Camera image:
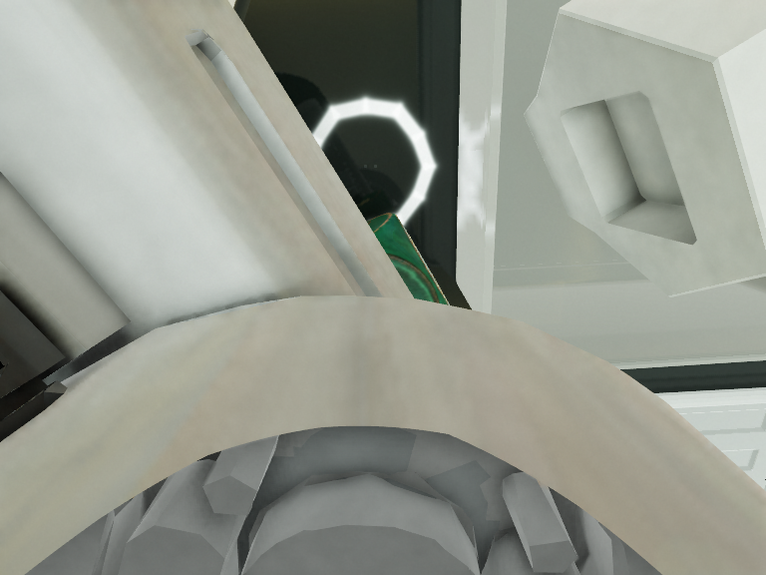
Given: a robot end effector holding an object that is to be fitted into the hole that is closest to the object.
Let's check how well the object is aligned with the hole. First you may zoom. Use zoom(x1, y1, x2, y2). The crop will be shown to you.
zoom(280, 0, 740, 460)
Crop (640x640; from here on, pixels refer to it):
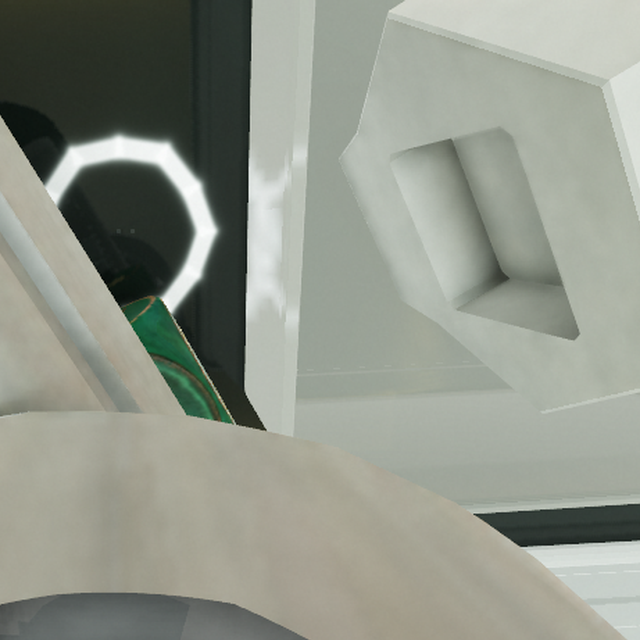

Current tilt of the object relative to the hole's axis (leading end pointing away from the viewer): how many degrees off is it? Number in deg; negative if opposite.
0

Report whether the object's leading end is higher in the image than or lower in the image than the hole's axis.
higher

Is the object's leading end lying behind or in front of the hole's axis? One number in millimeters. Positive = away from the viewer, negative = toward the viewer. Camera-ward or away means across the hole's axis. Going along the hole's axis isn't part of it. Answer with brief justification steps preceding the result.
Leading end at [203, 367], hole at [472, 237]
Gap along the axis ≈ 77.0 mm
Pushed straight in, it lands at [449, 222]
Its miss has a component of 11.5 px away from the viewer
Scale that way ≈ 2.0 px/mm
Offset = 11.5 / 2.0 = 5.8 mm
So: 5.8
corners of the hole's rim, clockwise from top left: [385, 154], [508, 123], [584, 343], [449, 308]
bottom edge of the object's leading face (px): [246, 441]
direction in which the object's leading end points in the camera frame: [0.85, -0.50, -0.13]
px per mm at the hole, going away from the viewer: 2.1
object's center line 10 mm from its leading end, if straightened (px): [173, 385]
